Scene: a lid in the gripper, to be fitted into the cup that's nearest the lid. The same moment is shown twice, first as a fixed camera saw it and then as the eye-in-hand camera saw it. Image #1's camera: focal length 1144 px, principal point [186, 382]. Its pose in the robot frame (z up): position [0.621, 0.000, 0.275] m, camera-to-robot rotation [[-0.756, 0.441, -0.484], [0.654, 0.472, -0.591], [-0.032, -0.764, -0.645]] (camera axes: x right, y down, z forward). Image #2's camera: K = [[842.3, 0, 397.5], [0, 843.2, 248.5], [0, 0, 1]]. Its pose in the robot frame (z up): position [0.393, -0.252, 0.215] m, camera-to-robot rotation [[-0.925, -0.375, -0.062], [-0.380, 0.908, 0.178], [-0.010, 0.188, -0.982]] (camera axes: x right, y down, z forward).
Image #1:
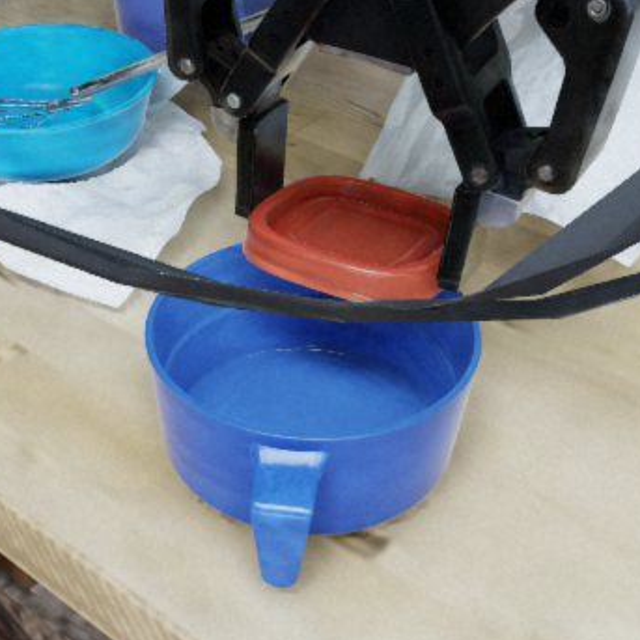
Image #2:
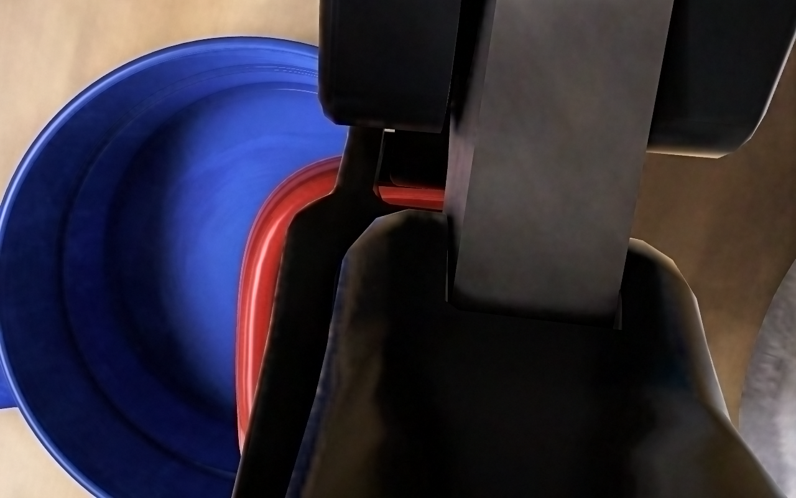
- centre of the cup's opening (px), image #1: [311, 325]
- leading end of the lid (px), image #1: [357, 252]
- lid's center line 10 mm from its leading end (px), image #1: [362, 225]
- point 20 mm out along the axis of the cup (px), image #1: [313, 274]
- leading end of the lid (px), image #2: [412, 339]
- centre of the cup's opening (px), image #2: [251, 310]
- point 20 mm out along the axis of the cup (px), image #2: [231, 339]
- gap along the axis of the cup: 9.1 mm
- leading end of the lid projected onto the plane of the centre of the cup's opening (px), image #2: [411, 326]
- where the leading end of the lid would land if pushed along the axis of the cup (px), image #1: [356, 275]
